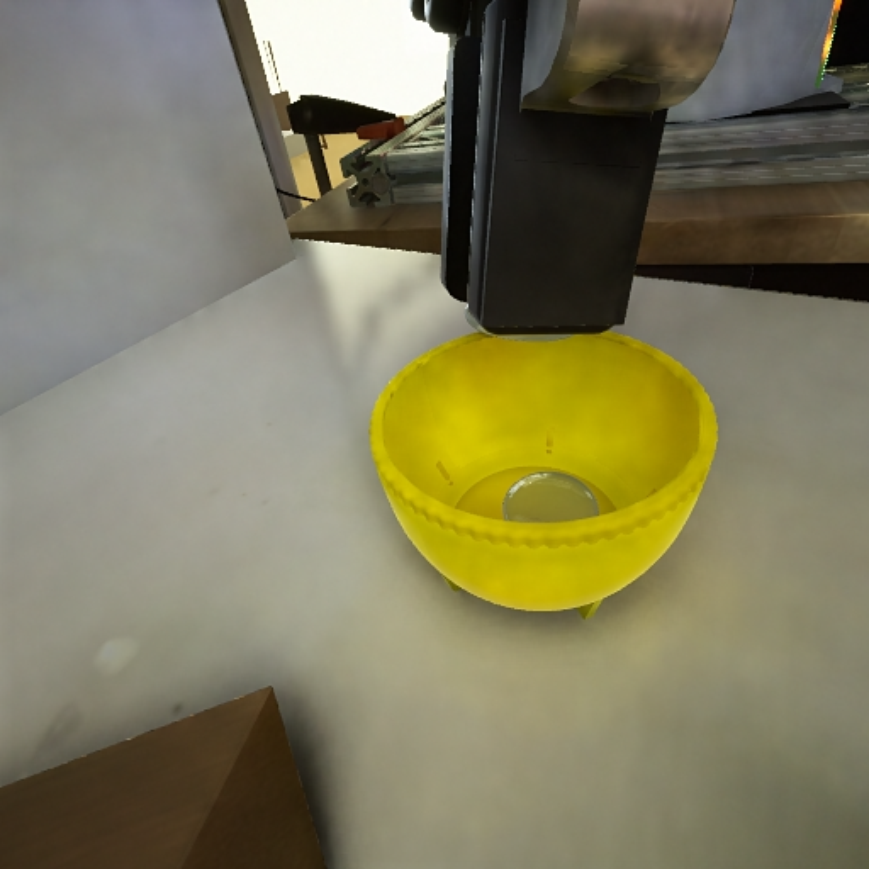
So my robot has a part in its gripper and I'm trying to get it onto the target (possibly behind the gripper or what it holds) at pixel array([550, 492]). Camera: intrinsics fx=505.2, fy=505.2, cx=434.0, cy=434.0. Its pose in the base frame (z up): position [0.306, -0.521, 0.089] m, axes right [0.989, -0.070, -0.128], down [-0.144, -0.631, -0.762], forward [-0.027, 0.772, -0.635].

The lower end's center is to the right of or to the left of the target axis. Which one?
Left
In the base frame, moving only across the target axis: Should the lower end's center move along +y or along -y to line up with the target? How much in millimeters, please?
4.6 mm -y
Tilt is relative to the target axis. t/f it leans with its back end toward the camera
false
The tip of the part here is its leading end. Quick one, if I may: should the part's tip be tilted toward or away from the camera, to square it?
Away
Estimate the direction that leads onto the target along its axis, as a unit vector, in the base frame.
[0.00, 0.00, -1.00]
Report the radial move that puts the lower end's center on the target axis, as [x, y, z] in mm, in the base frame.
[4.0, -4.6, 0.0]
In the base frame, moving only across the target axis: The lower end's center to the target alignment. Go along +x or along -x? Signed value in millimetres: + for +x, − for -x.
4.0
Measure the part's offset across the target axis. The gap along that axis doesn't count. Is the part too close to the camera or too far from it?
Too far
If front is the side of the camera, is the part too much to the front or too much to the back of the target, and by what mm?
Too much to the back, 3.6 mm.
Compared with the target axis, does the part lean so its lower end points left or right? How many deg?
8° left
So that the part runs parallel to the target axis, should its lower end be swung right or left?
Right
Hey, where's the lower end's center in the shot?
(523, 328)
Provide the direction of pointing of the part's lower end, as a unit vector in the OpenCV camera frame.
[-0.04, 0.88, 0.48]
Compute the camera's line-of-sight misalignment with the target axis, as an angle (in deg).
43
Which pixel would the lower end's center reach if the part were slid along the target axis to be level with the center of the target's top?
(526, 479)
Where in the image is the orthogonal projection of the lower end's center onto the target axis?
(554, 338)
